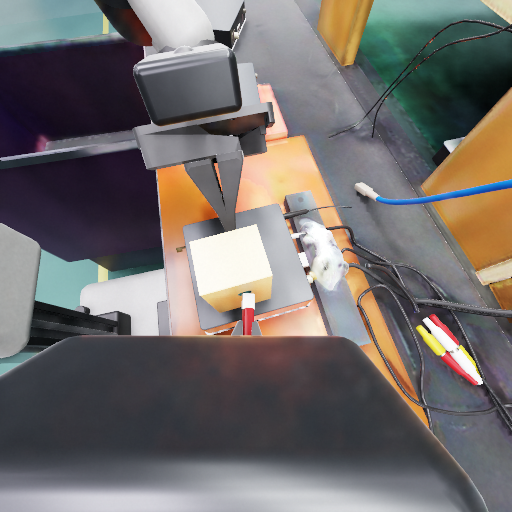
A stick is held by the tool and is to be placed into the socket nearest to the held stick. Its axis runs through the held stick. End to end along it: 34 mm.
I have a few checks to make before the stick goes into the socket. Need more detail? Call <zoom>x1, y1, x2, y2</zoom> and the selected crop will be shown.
<zoom>190, 250, 290, 350</zoom>
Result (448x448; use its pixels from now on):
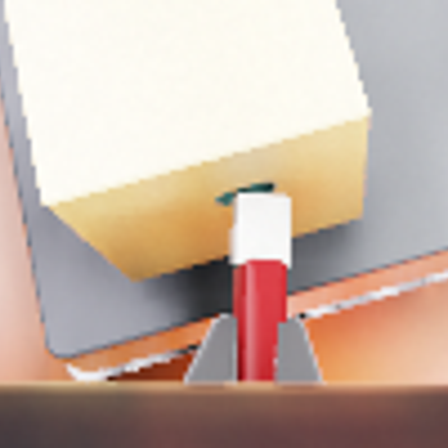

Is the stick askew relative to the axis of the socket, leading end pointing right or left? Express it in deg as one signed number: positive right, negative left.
16

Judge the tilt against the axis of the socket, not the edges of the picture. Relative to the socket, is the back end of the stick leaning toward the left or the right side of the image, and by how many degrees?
Toward the left side, 16 degrees

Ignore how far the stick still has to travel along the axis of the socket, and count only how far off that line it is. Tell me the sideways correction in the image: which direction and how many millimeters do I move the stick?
Left, 2.1 mm

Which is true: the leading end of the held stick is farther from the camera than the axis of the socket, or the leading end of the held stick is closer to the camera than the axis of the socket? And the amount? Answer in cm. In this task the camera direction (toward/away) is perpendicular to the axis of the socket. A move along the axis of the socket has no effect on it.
Unclear from this view: somewhere between 1.60 cm closer and 0.40 cm closer. A closer look or another angle would help.

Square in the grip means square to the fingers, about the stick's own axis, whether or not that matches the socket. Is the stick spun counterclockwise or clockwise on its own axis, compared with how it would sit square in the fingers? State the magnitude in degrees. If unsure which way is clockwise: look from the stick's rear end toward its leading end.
Hard to tell from this view: probably between 39° clockwise and 1° counterclockwise. I'd look again from closer, or from another side.

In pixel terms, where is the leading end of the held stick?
x=261, y=196

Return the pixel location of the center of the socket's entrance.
x=246, y=193

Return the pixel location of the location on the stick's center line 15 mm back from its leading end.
x=259, y=298

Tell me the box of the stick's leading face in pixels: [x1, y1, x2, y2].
[232, 191, 290, 201]

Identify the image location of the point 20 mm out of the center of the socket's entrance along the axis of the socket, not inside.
x=279, y=318

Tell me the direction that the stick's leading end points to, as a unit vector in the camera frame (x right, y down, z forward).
[0.00, -0.92, 0.39]

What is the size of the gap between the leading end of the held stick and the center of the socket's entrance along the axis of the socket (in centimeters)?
0.32

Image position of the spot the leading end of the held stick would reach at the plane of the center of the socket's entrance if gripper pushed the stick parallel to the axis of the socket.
x=256, y=176

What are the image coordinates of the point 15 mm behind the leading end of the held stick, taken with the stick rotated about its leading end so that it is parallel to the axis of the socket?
x=287, y=294
